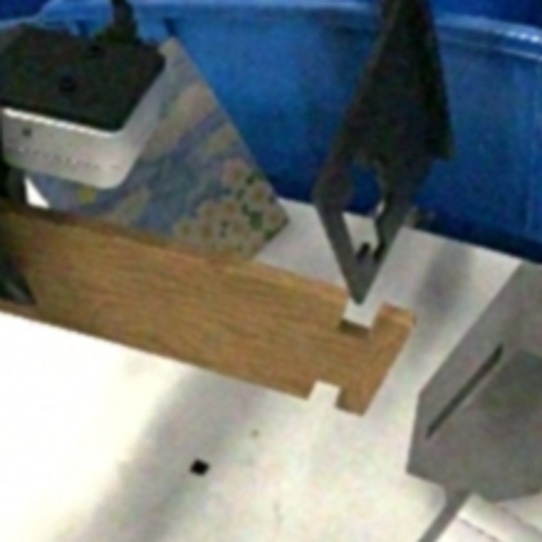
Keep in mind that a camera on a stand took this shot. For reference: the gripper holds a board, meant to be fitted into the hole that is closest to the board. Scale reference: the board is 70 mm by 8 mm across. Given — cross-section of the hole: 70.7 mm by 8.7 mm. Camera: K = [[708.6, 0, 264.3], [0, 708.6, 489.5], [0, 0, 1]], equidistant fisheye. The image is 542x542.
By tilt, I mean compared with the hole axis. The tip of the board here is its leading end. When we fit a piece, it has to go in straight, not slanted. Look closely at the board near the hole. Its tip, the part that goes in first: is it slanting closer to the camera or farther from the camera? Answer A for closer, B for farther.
A
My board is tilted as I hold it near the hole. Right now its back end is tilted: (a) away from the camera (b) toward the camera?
a
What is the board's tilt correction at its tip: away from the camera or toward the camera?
The tip needs 3° away from the camera.
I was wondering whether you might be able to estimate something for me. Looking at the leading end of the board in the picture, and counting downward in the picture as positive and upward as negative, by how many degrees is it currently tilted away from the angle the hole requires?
-2°
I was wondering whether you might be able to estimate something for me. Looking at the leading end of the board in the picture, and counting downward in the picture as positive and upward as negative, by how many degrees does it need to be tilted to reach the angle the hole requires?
+2°
